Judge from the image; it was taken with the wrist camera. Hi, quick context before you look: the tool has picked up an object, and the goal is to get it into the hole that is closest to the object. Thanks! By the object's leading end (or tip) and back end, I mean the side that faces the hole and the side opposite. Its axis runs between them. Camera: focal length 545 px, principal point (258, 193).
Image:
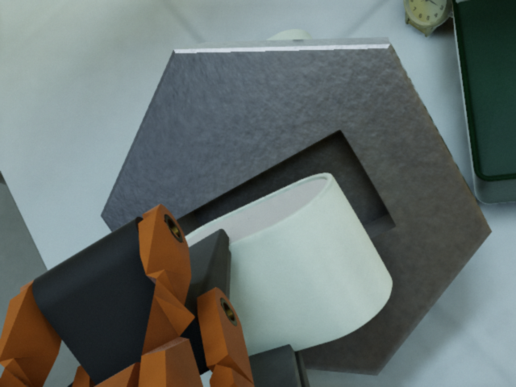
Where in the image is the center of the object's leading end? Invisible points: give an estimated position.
(281, 246)

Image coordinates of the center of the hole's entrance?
(281, 223)

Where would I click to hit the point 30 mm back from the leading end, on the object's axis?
(256, 290)

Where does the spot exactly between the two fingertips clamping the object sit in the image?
(234, 307)

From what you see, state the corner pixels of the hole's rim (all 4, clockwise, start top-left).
(175, 220), (340, 128), (397, 227), (231, 304)

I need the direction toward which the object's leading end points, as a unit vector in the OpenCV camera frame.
[0.32, -0.40, 0.86]

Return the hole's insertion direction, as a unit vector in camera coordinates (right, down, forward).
[0.20, -0.32, 0.93]

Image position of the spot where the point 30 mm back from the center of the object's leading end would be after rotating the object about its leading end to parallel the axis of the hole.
(267, 284)

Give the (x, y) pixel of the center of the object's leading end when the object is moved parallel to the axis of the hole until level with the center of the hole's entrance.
(285, 238)

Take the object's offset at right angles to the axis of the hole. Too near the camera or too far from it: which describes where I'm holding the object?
Too far from it.

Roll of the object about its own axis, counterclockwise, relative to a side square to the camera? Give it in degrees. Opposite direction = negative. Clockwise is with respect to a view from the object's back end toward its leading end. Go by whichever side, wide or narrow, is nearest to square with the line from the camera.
-33

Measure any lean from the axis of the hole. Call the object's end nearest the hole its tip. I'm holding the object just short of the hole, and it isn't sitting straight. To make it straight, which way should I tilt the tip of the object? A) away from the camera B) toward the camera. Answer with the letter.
A

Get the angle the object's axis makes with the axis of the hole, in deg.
9°
